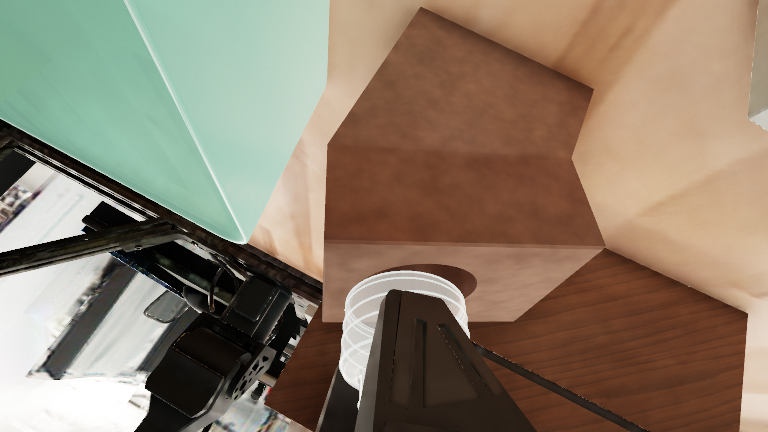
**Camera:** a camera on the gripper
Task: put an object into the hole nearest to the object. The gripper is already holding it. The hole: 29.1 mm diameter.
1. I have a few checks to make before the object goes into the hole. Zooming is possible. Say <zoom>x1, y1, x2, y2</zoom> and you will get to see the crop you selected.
<zoom>300, 152, 580, 432</zoom>
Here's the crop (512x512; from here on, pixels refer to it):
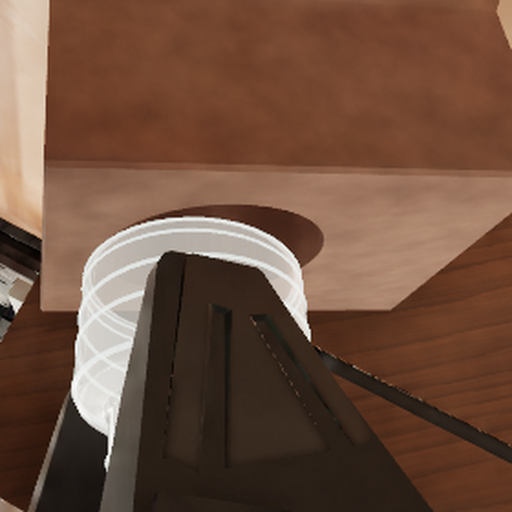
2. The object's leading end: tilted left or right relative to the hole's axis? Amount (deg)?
Right, 3.1°
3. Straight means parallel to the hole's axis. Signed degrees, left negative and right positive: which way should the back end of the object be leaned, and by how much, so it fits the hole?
+3.1°
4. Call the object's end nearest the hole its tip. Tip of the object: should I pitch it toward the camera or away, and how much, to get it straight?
Toward, 13.1°
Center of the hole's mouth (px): (212, 253)
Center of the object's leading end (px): (191, 282)
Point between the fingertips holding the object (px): (173, 318)
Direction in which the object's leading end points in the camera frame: [0.03, -0.70, 0.71]
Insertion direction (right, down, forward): [-0.05, -0.84, 0.54]
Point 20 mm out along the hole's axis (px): (227, 414)
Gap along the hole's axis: 3.9 mm
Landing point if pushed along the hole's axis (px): (189, 253)
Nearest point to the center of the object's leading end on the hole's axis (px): (214, 281)
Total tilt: 13.4°
